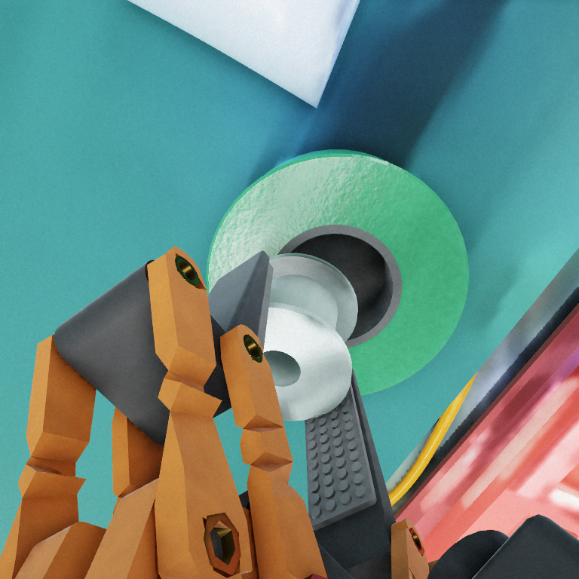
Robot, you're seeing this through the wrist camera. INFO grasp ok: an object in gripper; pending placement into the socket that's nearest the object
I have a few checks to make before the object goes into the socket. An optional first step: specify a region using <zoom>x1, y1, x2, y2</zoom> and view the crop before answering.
<zoom>110, 90, 440, 420</zoom>
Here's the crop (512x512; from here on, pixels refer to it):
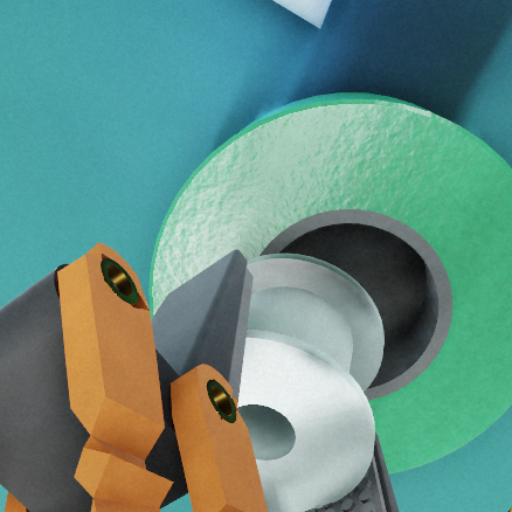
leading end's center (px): (292, 335)
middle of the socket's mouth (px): (346, 311)
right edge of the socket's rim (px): (438, 315)
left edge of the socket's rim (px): (257, 307)
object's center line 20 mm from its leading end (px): (277, 379)
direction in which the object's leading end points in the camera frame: [0.20, -0.50, 0.84]
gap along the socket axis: 9.8 mm
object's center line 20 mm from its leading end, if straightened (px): (287, 369)
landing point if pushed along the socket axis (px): (294, 322)
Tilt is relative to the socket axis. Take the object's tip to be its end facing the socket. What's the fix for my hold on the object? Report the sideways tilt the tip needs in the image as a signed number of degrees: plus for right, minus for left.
-7°
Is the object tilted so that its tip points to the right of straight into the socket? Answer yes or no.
yes
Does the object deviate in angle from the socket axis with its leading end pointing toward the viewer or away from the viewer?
toward
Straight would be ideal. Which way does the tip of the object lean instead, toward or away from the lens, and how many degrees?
Toward the lens, 9°
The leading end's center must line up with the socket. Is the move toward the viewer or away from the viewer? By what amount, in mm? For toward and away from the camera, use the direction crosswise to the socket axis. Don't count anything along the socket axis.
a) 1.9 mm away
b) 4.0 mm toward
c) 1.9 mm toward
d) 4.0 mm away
b
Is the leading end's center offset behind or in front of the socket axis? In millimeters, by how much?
4.0 mm behind
